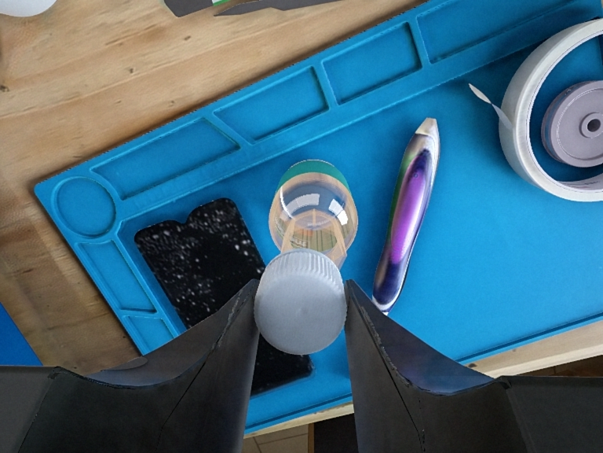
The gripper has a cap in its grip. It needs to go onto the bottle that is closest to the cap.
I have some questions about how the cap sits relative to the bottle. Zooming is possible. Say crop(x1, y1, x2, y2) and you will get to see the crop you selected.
crop(210, 200, 400, 390)
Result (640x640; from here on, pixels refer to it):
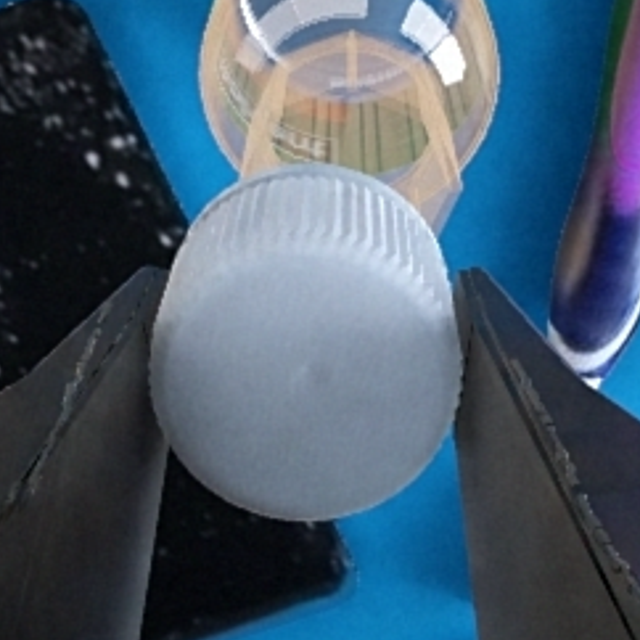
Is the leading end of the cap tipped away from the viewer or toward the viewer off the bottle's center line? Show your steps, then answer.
If it were straight, the cap would be seen about 28° from end-on
It's seen about 22° from end-on
Its back end leans 28 - 22 = 6° toward the viewer, so its leading end points away from the viewer
Answer: away
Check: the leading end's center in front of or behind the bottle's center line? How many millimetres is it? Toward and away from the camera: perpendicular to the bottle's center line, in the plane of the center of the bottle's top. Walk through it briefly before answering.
Leading end at x=310, y=295, bottle at x=350, y=186
Gap along the axis ≈ 9.8 mm
Pushed straight on, it lands at x=312, y=256
Its miss has a component of 70.4 px away from the viewer
Scale that way ≈ 7.53 px/mm
Offset = 70.4 / 7.53 = 9.3 mm
Answer: 9.3 mm behind
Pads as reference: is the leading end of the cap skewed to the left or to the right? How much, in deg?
0 deg
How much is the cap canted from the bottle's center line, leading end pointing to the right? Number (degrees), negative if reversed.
0
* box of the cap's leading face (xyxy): [172, 162, 448, 421]
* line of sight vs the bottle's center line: 24 deg
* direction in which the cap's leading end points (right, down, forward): [0.03, -0.23, 0.97]
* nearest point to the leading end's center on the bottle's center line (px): x=350, y=222
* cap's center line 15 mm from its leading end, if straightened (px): x=306, y=364
